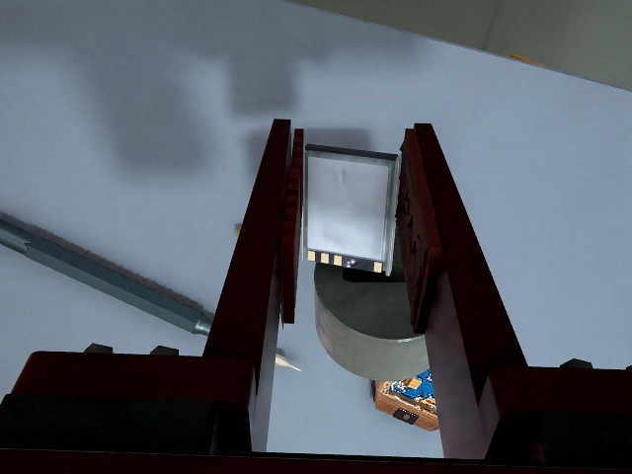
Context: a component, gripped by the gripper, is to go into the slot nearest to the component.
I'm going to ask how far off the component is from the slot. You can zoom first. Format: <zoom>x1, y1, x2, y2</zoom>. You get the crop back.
<zoom>200, 50, 540, 390</zoom>
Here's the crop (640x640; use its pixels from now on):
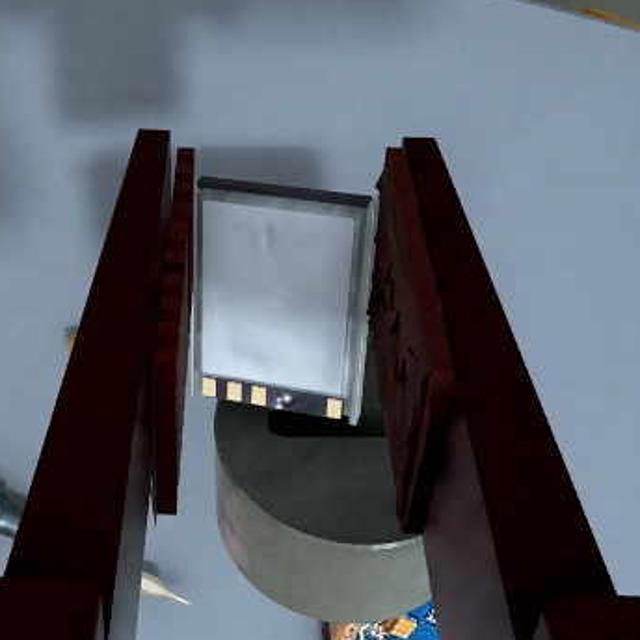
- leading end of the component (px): [272, 406]
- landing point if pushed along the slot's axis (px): [271, 431]
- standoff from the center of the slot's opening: 6 mm
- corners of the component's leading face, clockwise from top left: [194, 387], [360, 415], [355, 427], [187, 398]

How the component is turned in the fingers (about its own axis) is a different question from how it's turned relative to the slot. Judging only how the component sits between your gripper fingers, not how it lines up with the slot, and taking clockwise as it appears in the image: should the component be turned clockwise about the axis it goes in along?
No

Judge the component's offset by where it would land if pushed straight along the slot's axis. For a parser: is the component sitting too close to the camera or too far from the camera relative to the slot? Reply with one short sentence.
It is too close to the camera.

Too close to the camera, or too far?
Too close.
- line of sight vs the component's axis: 59°
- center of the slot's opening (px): [355, 422]
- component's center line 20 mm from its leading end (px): [278, 272]
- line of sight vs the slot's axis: 36°

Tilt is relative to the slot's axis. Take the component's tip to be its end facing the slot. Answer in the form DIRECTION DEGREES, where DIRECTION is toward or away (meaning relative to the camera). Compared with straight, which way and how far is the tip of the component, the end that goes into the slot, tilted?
toward 22

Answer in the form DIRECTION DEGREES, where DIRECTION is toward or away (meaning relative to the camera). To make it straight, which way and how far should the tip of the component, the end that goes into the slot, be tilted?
away 22

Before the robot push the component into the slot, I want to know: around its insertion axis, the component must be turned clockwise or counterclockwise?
Counterclockwise
